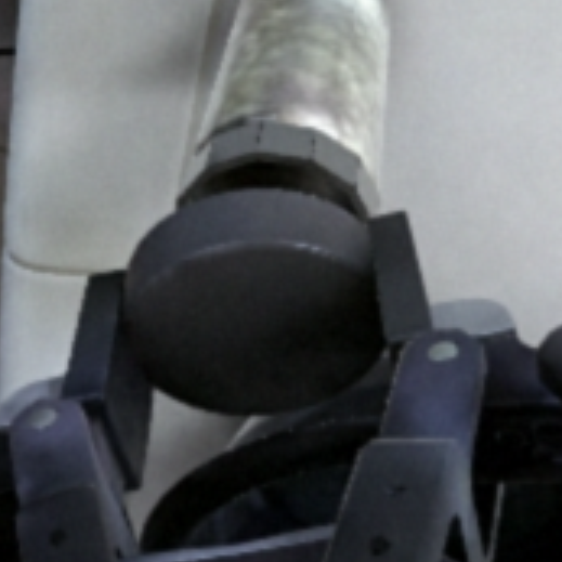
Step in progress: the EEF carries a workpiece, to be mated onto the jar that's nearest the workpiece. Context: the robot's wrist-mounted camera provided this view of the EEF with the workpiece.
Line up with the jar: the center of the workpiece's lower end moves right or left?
Right
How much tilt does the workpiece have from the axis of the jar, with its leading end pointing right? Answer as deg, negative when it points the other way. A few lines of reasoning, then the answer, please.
Leading end at (255, 283)
10 mm back along its center line: (258, 325)
If it were straight, that would be at (247, 323)
The difference has a component of 11.9 px right
At about 5.95 px/mm, that's 11.9 / 5.95 = 2.0 mm
Its tail end leans asin(2.0 / 10) = 12° that way, so its leading end points left
Final answer: -12
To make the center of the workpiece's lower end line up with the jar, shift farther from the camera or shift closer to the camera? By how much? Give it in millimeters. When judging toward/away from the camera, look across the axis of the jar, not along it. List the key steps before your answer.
Leading end at (255, 283), jar at (273, 235)
Gap along the axis ≈ 21.3 mm
Pushed straight on, it lands at (270, 207)
Its miss has a component of 26.3 px closer to the camera
Scale that way ≈ 3.96 px/mm
Offset = 26.3 / 3.96 = 6.6 mm
Final answer: 6.6 mm farther
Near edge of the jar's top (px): (289, 154)
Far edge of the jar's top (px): (259, 306)
